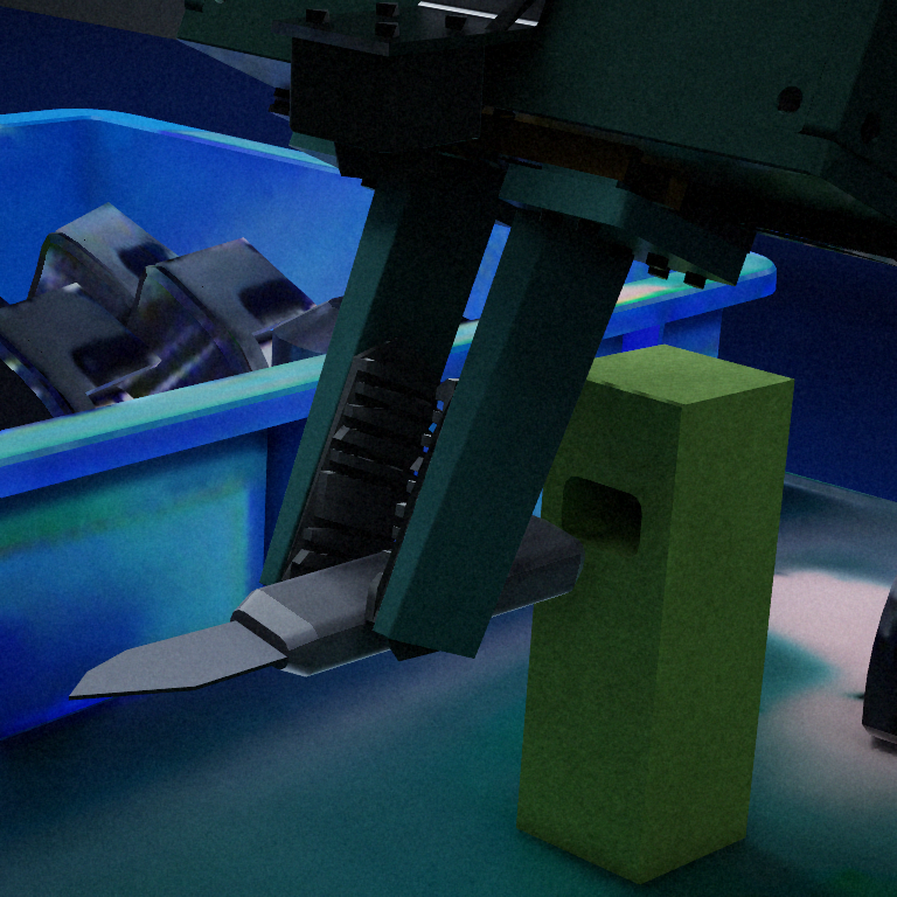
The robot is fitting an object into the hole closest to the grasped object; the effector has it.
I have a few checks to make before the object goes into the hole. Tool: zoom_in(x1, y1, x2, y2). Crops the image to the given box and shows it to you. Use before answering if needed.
zoom_in(230, 340, 720, 830)
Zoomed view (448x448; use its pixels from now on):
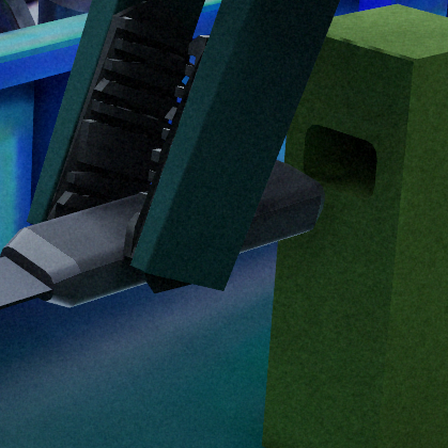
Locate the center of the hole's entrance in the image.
[339, 161]
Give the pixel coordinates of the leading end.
[299, 189]
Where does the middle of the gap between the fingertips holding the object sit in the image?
[126, 251]
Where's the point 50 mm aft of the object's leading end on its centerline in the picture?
[127, 242]
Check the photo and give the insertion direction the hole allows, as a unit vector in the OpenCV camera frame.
[0.69, -0.16, 0.70]
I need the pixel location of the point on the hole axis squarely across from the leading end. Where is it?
[288, 175]
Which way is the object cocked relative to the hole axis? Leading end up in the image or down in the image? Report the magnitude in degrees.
Up, 1 degree
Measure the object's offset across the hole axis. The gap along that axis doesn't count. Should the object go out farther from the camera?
Yes
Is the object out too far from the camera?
No
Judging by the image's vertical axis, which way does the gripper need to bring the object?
Up
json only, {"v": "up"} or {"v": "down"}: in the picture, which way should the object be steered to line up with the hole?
{"v": "up"}
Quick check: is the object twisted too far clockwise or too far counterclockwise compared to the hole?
clockwise
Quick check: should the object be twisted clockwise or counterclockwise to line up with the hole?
counterclockwise
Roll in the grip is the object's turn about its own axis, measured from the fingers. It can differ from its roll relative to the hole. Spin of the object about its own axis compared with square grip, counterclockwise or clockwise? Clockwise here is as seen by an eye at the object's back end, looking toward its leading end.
Clockwise
